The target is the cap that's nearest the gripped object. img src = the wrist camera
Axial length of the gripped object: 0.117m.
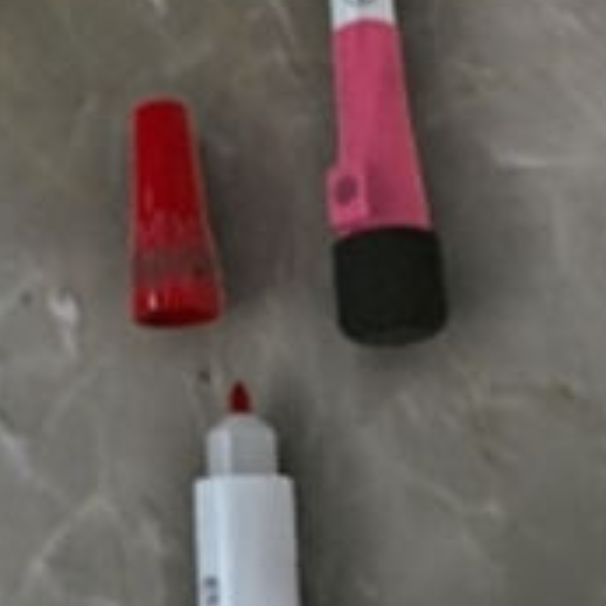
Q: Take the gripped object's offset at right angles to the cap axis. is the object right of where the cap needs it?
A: yes
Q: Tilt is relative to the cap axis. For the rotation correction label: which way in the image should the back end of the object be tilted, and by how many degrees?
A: Right, 4°
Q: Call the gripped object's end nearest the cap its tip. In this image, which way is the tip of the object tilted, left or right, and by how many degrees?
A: Right, 4 degrees
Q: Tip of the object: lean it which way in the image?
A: Left
